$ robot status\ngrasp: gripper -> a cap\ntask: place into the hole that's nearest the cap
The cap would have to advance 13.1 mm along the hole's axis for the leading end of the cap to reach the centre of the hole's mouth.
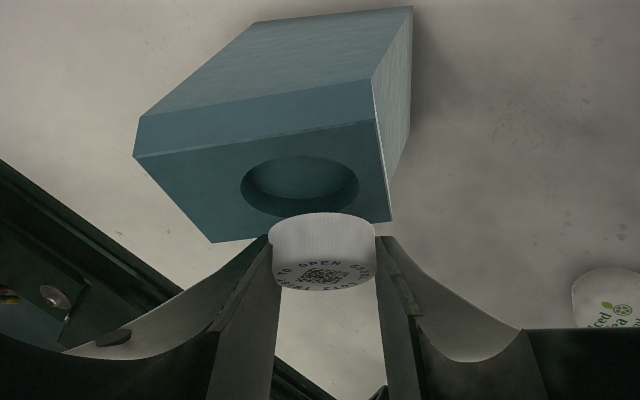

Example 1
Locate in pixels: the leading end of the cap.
(321, 234)
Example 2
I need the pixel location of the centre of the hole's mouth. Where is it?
(300, 190)
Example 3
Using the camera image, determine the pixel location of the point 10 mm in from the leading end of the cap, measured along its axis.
(322, 268)
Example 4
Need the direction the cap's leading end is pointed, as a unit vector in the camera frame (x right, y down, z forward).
[-0.03, -0.90, 0.44]
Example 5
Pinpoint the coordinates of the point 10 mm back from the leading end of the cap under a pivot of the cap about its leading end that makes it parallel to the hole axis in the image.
(322, 267)
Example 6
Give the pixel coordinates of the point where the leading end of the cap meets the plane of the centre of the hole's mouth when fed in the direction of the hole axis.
(319, 195)
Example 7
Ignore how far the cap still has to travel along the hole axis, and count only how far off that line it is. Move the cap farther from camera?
No
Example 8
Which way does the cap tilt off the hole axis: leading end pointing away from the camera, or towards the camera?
towards
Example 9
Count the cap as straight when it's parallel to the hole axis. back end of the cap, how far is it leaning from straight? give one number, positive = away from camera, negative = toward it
+4°
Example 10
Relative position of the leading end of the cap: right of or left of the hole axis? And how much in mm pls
5.8 mm right
